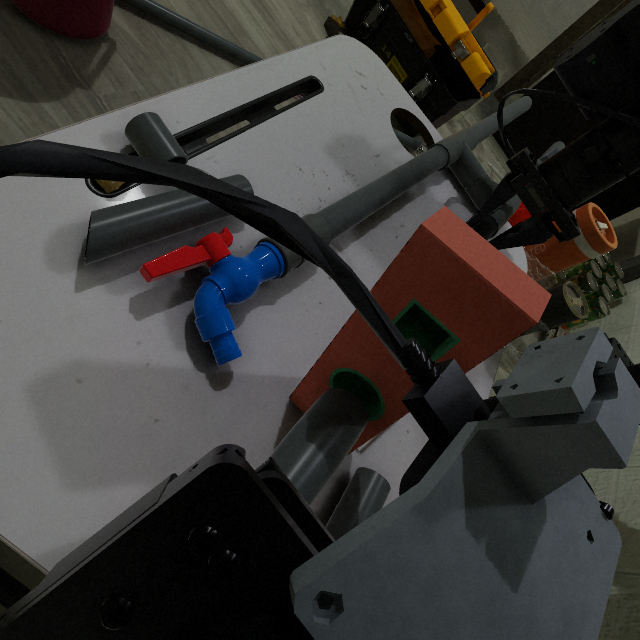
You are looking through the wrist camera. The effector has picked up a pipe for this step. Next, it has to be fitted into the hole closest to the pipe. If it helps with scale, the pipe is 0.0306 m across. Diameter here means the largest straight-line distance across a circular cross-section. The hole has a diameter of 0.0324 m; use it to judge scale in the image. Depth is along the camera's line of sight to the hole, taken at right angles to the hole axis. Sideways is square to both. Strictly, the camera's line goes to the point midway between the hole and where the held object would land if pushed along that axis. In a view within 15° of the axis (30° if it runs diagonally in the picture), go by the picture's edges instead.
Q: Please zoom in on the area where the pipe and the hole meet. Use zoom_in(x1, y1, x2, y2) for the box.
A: zoom_in(270, 340, 420, 490)
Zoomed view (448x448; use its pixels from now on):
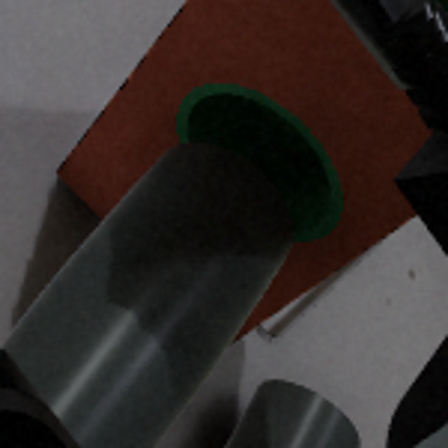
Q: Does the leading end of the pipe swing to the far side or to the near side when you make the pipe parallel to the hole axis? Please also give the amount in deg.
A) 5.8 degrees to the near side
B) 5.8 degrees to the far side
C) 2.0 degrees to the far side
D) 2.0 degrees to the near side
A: A
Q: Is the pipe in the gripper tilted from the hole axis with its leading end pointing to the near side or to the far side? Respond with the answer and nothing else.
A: far side
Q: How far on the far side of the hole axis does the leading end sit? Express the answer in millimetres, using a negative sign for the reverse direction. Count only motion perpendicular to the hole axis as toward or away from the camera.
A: 5.9
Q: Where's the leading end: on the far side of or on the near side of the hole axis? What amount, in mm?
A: far side, 5.9 mm
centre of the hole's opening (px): (256, 163)
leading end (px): (223, 206)
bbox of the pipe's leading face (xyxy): [155, 140, 294, 269]
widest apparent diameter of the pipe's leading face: 160 px
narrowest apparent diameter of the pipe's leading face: 100 px
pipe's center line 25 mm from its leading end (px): (155, 294)
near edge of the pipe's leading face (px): (257, 166)
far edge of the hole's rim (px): (224, 199)
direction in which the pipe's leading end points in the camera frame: [0.52, -0.46, 0.72]
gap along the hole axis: 8.3 mm
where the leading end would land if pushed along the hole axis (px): (246, 179)
